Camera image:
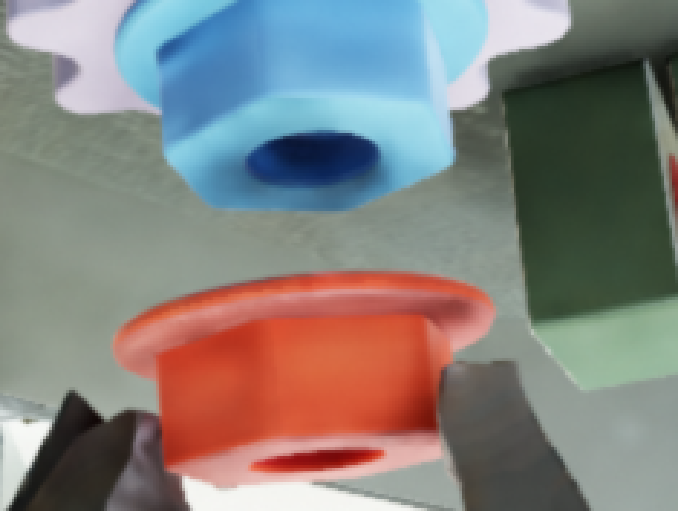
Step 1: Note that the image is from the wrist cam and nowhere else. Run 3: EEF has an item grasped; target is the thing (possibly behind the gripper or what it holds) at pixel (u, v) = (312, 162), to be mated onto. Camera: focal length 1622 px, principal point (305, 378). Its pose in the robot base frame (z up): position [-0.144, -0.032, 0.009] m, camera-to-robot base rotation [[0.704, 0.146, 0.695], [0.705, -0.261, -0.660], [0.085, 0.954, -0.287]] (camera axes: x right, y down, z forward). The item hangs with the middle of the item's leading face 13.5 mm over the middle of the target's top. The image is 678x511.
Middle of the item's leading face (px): (302, 320)
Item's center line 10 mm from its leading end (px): (313, 428)
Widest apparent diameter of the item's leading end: 382 px
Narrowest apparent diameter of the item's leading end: 91 px
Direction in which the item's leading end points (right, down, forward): [-0.10, -0.97, 0.20]
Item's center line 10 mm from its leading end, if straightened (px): (312, 426)
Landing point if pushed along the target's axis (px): (290, 183)
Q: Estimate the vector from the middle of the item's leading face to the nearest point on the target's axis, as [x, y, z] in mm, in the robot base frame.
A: [-1.6, 4.4, 0.0]
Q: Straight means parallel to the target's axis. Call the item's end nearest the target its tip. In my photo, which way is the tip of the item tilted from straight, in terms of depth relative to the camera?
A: Toward the camera
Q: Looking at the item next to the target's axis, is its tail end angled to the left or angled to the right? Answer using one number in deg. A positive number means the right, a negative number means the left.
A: 1
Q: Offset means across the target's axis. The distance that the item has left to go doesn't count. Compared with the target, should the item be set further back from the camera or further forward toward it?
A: Further forward
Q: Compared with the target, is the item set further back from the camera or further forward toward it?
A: Further back
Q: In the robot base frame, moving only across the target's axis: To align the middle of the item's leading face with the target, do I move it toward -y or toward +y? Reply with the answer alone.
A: +y
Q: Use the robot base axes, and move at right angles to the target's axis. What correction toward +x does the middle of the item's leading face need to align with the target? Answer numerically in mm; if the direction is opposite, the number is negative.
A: -1.6
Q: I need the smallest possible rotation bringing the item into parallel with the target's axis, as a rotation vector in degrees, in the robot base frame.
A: [-3, -4, 0]
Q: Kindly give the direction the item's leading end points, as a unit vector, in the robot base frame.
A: [-0.07, 0.05, -1.00]
